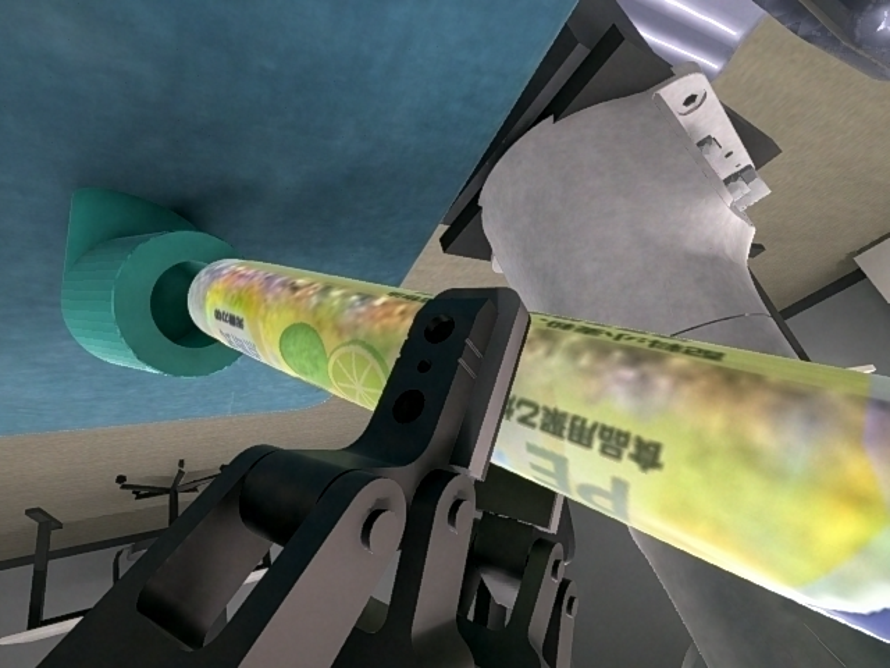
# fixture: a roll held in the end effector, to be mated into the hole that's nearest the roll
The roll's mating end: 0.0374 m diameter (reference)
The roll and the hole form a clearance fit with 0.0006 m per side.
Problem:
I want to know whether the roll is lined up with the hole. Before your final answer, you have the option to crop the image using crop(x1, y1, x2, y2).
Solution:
crop(100, 50, 520, 470)
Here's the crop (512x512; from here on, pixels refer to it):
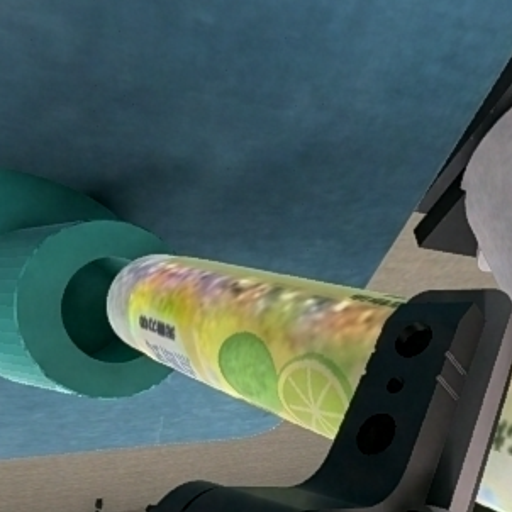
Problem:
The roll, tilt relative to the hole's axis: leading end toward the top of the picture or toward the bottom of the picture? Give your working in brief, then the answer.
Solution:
Leading end at (157, 303)
50 mm back along its center line: (231, 326)
If it were straight, that would be at (247, 305)
The difference has a component of 21.2 px toward the bottom of the picture
At about 3.22 px/mm, that's 21.2 / 3.22 = 6.6 mm
Its back end leans asin(6.6 / 50) = 8° that way, so its leading end points toward the top of the picture
Final answer: Up
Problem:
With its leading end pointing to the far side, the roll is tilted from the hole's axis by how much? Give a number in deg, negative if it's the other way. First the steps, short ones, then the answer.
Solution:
If it were straight, the roll would be seen about 31° from end-on
It's seen about 26° from end-on
Its back end leans 31 - 26 = 5° to the near side, so its leading end points to the far side
Final answer: 5
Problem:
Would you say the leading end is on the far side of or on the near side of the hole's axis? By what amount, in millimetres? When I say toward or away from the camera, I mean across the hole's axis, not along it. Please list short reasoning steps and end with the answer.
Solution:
Leading end at (157, 303), hole at (118, 310)
Gap along the axis ≈ 13.0 mm
Pushed straight in, it lands at (137, 302)
Its miss has a component of 19.0 px to the far side
Scale that way ≈ 2.67 px/mm
Offset = 19.0 / 2.67 = 7.1 mm
Final answer: Far side, 7.1 mm
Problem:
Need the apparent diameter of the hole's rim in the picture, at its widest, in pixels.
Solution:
108 px
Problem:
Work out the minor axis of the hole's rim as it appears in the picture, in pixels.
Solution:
104 px
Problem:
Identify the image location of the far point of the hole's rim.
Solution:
(168, 311)
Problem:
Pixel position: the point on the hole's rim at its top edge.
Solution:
(118, 256)
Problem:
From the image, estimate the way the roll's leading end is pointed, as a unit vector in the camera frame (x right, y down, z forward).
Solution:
[-0.76, -0.19, 0.63]
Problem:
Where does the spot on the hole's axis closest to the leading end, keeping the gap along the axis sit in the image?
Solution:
(137, 311)
